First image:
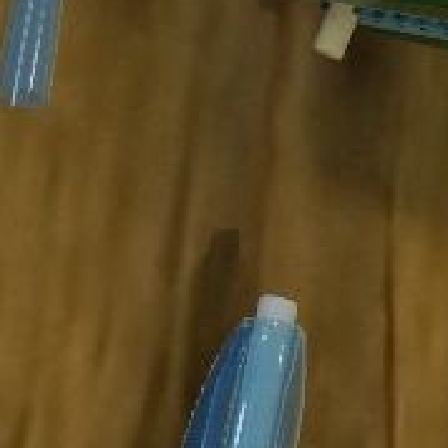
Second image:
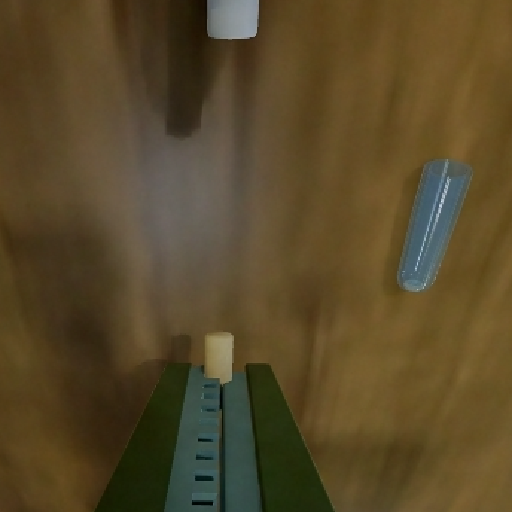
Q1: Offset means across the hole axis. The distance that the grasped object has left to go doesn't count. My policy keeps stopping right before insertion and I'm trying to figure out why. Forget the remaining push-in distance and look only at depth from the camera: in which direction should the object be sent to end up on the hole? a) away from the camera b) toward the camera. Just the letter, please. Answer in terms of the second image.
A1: b

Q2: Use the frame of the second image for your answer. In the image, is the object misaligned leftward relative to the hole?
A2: Yes

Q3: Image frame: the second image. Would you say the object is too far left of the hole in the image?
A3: Yes

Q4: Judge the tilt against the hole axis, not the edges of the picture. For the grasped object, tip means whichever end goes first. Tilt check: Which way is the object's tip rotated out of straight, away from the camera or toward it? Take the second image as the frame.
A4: The tip is rotated 18° away from the camera.

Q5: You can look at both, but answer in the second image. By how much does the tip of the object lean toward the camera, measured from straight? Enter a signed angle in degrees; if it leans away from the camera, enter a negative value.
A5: -18°
